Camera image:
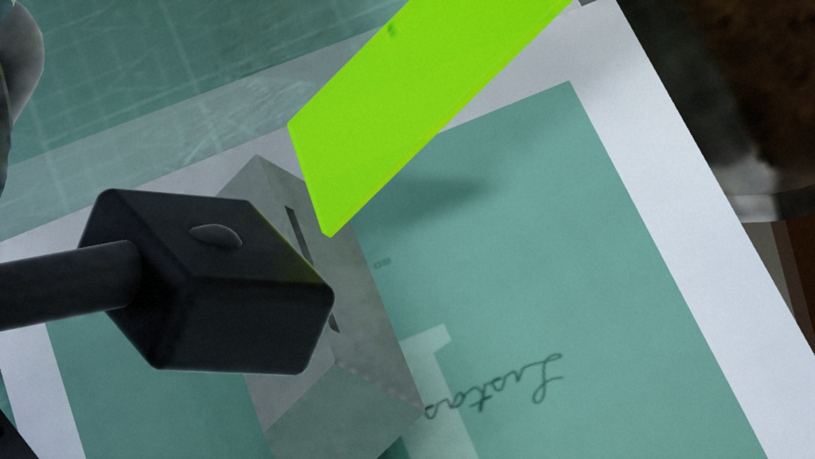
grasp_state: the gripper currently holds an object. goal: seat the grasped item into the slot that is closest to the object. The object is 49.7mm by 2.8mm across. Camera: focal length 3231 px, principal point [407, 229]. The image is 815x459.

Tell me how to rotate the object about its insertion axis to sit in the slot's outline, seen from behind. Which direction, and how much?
Counterclockwise, 4 degrees

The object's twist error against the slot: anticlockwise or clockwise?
The twist error is clockwise.

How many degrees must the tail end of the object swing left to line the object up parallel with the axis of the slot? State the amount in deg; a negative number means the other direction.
1

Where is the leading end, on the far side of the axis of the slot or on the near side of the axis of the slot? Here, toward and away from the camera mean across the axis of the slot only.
far side

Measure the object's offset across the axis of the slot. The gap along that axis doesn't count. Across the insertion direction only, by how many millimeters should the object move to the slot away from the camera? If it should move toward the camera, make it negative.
-22 mm
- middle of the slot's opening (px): [311, 267]
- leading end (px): [307, 180]
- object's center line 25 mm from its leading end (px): [370, 117]
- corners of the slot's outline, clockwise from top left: [283, 204], [293, 209], [340, 333], [330, 328]
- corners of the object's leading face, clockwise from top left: [285, 124], [293, 129], [329, 238], [321, 233]
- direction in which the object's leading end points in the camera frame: [-0.68, 0.66, 0.32]
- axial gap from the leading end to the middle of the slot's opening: 9 mm
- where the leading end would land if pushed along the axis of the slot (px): [286, 201]
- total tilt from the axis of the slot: 1 deg
